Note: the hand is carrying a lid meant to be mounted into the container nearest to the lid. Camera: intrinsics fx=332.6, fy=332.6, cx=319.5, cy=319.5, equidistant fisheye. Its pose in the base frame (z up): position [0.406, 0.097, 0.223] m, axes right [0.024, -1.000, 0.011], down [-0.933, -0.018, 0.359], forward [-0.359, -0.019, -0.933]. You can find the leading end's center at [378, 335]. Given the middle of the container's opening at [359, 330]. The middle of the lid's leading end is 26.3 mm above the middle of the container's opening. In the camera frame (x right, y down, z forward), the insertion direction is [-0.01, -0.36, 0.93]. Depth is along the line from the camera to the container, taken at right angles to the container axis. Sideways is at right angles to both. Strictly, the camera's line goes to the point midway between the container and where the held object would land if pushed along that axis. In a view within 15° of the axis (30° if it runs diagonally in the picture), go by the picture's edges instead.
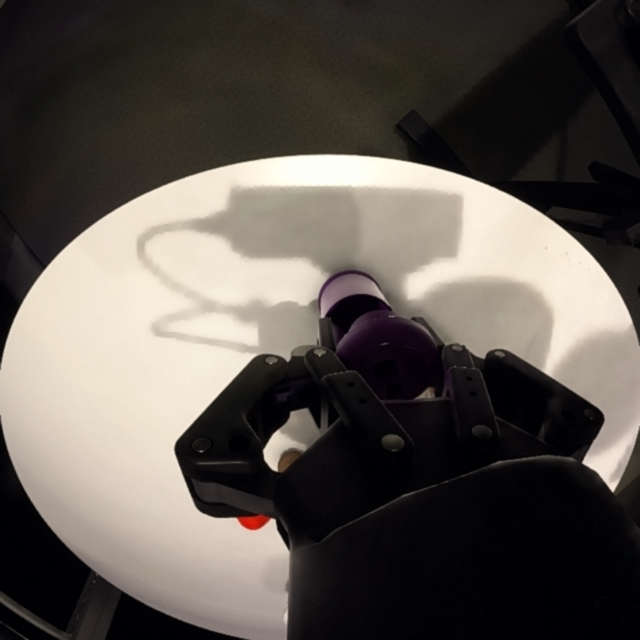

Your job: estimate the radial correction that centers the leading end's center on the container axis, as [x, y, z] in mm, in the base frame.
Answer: [-8.5, 5.1, 0.0]
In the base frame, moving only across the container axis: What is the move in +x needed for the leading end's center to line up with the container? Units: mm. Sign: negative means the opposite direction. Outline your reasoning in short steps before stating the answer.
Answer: Move right ≈ -8.0 mm, along [0.39, -0.92, 0.00]
Move away from the camera ≈ 5.8 mm, along [-0.92, -0.39, 0.00]
x: -8.0 × 0.39 + 5.8 × -0.92 = -8.5 mm
=> -8.5
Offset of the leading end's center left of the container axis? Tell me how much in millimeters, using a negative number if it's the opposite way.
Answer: -8.0
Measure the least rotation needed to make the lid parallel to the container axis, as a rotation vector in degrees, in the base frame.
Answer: [-1, 13, 0]
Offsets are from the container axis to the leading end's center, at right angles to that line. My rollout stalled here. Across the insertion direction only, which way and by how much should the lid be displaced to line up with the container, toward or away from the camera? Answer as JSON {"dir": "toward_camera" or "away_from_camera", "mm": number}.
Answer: {"dir": "away_from_camera", "mm": 5.8}
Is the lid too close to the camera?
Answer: Yes.
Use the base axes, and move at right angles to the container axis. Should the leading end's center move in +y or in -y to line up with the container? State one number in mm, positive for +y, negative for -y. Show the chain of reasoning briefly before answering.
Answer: Move right ≈ -8.0 mm, along [0.39, -0.92, 0.00]
Move away from the camera ≈ 5.8 mm, along [-0.92, -0.39, 0.00]
y: -8.0 × -0.92 + 5.8 × -0.39 = 5.1 mm
=> +5.1
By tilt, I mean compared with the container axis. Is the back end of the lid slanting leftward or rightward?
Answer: It slants leftward.
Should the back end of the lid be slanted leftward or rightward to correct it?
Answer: It should be slanted rightward.
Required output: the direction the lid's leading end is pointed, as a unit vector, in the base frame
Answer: [0.22, 0.01, -0.98]
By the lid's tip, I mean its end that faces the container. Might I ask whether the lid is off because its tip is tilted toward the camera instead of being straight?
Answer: Yes
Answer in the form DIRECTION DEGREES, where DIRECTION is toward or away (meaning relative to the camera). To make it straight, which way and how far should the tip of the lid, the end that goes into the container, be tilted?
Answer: away 12
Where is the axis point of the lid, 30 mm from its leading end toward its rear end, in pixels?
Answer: [389, 379]
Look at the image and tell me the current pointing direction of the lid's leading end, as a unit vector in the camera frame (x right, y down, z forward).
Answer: [-0.02, -0.55, 0.83]
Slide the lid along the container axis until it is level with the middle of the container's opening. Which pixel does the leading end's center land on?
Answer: [370, 316]
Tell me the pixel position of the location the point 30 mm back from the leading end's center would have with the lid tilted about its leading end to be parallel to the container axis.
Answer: [391, 366]
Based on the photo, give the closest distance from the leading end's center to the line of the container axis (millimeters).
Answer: 9.9 mm
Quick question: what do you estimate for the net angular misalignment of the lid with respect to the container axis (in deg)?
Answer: 13°
